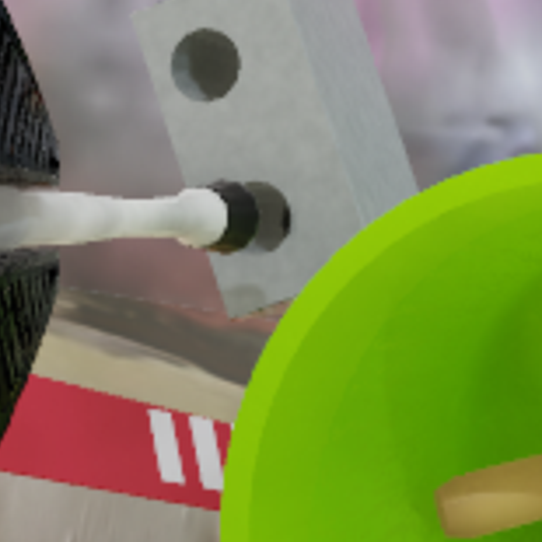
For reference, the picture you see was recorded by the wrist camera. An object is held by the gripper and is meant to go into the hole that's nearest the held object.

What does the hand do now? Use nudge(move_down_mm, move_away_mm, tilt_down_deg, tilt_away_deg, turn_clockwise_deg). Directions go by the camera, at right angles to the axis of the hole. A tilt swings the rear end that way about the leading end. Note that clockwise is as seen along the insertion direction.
nudge(0.1, 4.5, -1, 1, 0)
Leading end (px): [226, 217]
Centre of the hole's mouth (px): [255, 218]
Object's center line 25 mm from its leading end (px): [171, 217]
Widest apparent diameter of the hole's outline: 76 px
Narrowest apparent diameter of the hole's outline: 70 px
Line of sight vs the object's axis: 22°
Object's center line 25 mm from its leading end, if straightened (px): [169, 215]
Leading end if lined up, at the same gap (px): [204, 216]
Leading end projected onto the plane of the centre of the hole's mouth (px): [275, 218]
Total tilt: 1°
